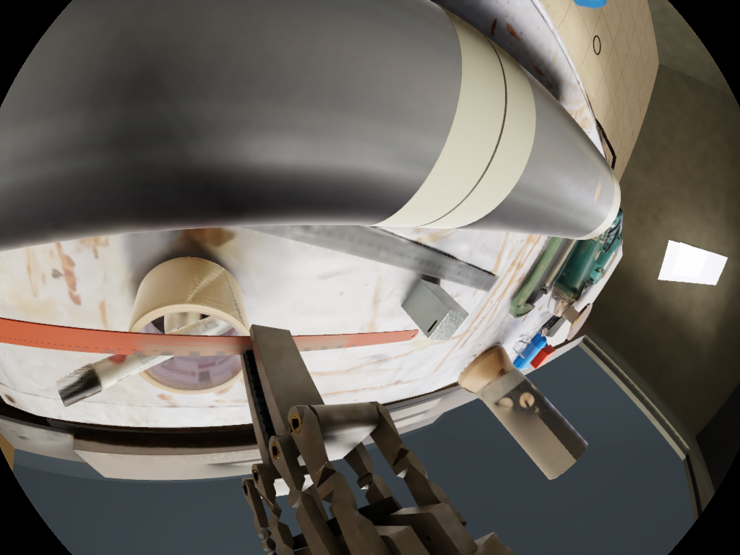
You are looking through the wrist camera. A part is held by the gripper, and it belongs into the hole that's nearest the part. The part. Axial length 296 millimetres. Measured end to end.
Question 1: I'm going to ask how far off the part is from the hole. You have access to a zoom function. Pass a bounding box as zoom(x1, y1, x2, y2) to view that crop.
zoom(380, 280, 480, 380)
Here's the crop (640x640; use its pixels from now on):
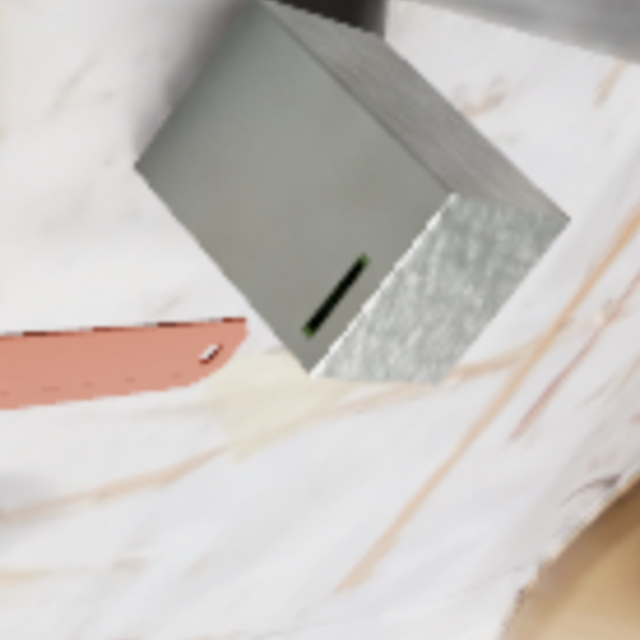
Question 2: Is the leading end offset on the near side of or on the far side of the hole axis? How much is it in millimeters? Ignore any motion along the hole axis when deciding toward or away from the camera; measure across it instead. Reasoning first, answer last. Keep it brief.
Leading end at (234, 349), hole at (335, 296)
Gap along the axis ≈ 25.0 mm
Pushed straight in, it lands at (336, 357)
Its miss has a component of 7.2 px to the near side
Scale that way ≈ 5.49 px/mm
Offset = 7.2 / 5.49 = 1.3 mm
Answer: Near side, 1.3 mm
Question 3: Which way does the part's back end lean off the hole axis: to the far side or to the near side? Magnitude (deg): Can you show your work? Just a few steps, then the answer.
If it were straight, the part would be seen about 38° from end-on
It's seen about 30° from end-on
Its back end leans 38 - 30 = 8° to the near side, so its leading end points to the far side
Answer: Near side, 8 degrees
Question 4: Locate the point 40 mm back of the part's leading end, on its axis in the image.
(70, 365)
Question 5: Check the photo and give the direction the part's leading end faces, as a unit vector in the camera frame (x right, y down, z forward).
[0.63, 0.12, 0.77]
